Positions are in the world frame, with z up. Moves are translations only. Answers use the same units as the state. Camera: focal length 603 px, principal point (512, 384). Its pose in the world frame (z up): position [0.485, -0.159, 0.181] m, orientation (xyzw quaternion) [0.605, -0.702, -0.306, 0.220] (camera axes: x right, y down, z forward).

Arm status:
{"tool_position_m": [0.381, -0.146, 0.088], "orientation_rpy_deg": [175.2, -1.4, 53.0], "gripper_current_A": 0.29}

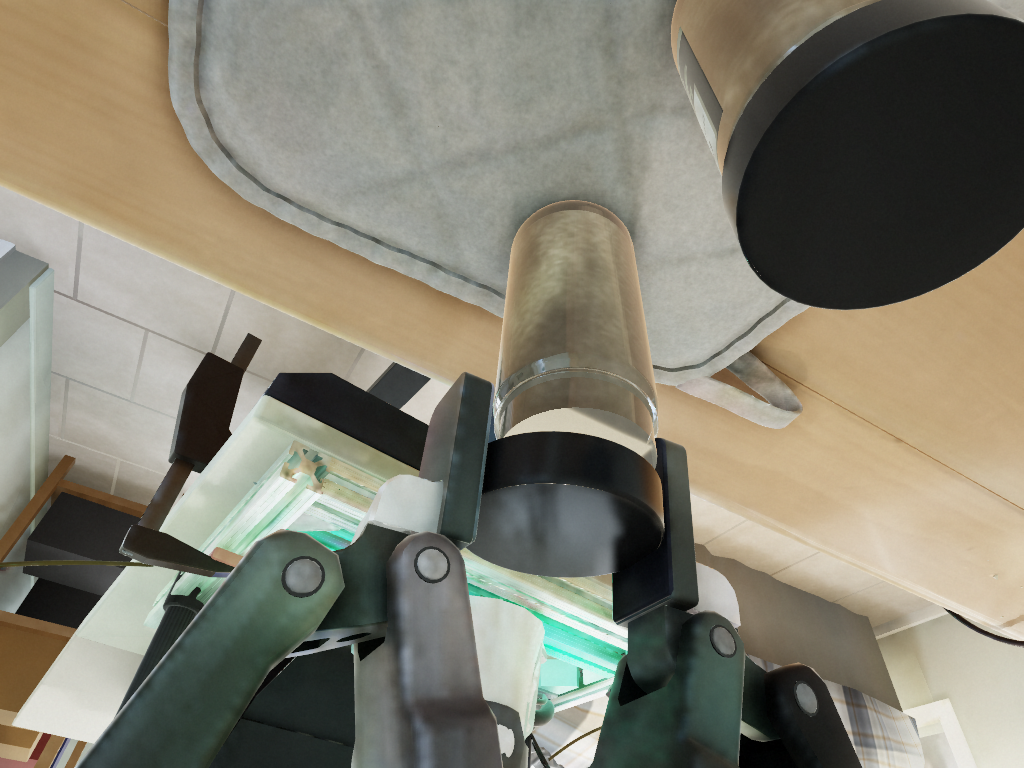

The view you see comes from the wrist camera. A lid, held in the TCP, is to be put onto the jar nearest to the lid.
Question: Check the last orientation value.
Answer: [175.2, -1.4, 53.0]
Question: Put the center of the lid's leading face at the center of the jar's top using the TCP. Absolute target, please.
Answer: [0.380, -0.150, 0.080]
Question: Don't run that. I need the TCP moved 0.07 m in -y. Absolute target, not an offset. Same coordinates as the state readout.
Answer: [0.381, -0.216, 0.088]
